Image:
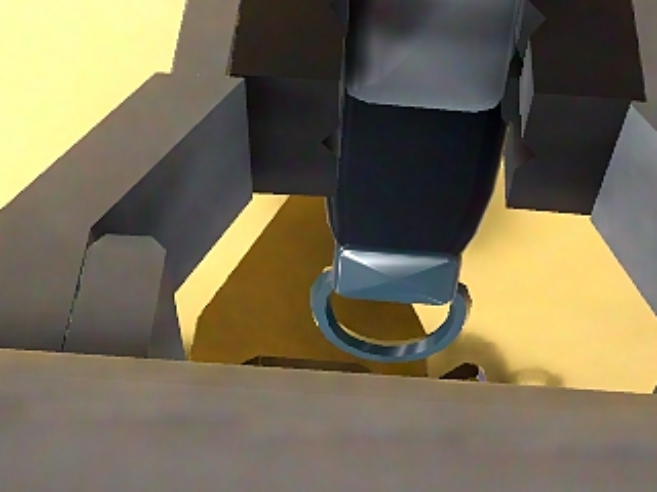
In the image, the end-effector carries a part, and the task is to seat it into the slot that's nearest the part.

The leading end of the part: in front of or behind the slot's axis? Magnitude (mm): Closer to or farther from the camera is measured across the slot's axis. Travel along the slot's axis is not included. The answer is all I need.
In front, 3 mm
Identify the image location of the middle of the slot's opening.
(306, 383)
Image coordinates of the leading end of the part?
(382, 357)
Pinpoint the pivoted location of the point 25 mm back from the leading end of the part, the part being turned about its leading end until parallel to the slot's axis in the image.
(397, 243)
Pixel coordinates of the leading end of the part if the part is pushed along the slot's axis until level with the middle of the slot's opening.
(376, 406)
